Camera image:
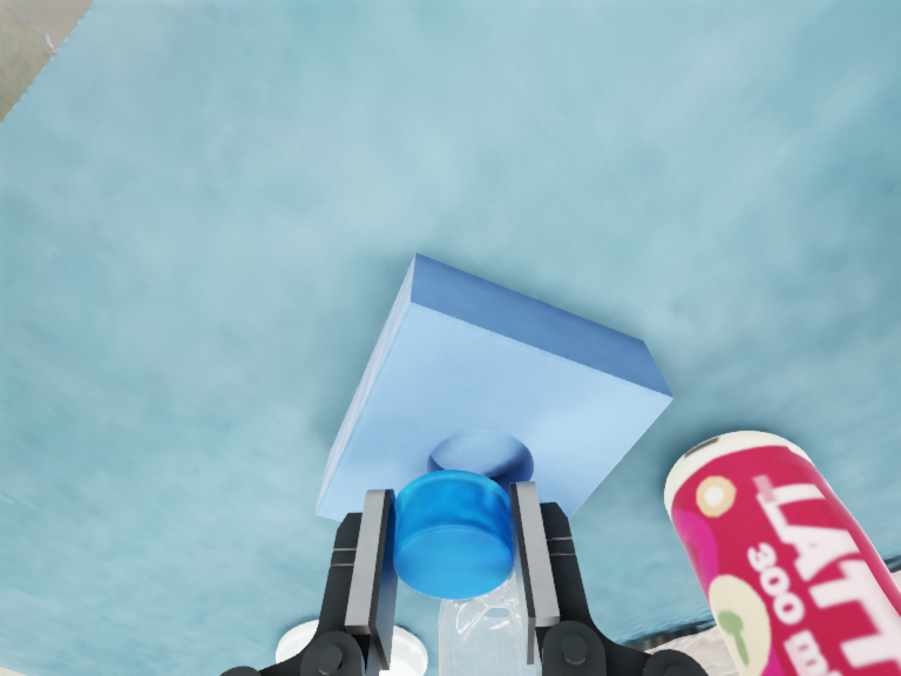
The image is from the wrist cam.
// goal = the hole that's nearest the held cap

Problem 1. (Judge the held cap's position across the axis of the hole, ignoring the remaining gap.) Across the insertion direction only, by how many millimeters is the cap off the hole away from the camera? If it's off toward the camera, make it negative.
-7.0 mm

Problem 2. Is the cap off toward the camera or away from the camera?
toward the camera

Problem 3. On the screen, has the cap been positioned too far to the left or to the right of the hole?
It has been positioned too far to the left.
